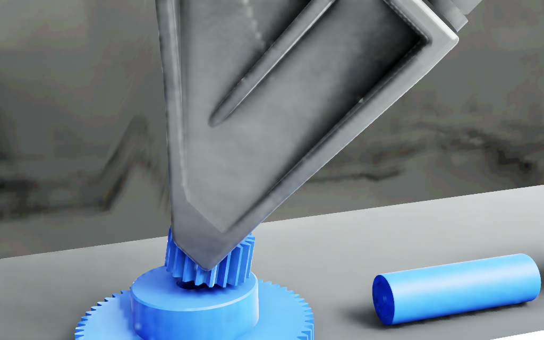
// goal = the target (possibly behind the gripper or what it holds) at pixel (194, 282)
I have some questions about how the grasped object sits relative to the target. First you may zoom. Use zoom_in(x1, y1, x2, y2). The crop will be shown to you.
zoom_in(80, 80, 340, 340)
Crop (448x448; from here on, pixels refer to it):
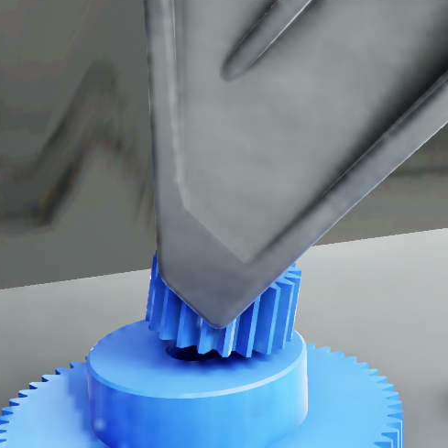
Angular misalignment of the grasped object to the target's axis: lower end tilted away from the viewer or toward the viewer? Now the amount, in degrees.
away, 1.6°
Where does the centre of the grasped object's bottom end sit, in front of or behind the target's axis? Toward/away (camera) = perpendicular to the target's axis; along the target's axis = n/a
in front
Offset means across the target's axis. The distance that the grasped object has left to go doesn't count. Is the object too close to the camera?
Yes.
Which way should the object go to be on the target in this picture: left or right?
left
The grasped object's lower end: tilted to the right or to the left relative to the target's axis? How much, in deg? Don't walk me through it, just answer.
left, 10.0°
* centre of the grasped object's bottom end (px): [219, 326]
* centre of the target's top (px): [197, 348]
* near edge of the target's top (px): [198, 394]
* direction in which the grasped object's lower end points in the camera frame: [-0.16, 0.96, 0.23]
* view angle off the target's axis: 67.7°
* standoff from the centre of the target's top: 3.9 mm
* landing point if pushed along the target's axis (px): [220, 349]
